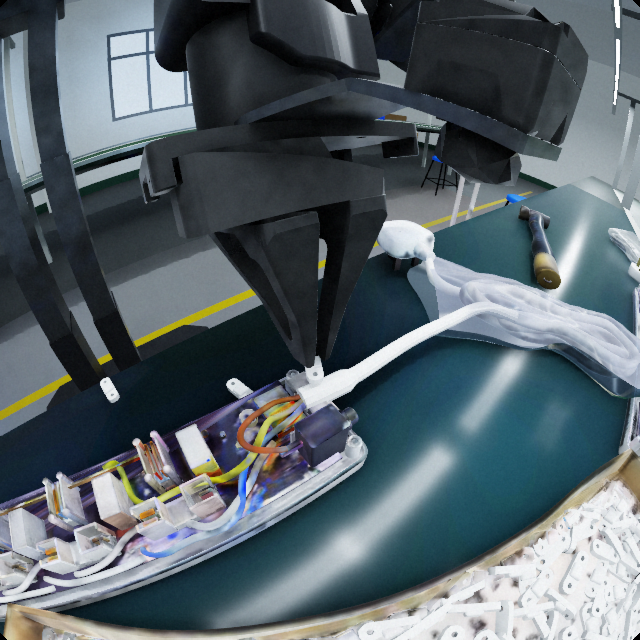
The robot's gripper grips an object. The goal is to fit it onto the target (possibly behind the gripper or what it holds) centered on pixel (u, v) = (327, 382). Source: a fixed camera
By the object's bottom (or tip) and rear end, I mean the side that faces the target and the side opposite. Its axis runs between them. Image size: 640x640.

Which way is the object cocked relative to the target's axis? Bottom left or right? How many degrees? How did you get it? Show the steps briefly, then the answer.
Bottom at [312, 366]
10 mm back along its center line: [313, 352]
If it were straight, that would be at [313, 352]
The difference has a component of 0.2 px right
At about 2.18 px/mm, that's 0.2 / 2.18 = 0.1 mm
Its rear end leans asin(0.1 / 10) = 1° that way, so its bottom points left
Final answer: Left, 1°
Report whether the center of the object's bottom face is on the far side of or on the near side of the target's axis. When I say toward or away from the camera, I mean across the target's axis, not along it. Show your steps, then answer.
Bottom at [312, 366], target at [327, 382]
Gap along the axis ≈ 1.6 mm
Pushed straight on, it lands at [312, 368]
Its miss has a component of 12.5 px to the far side
Scale that way ≈ 1.6 px/mm
Offset = 12.5 / 1.6 = 7.8 mm
Final answer: Far side
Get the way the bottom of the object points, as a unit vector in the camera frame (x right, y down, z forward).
[-0.04, 0.75, 0.66]
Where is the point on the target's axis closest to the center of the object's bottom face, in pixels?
[327, 379]
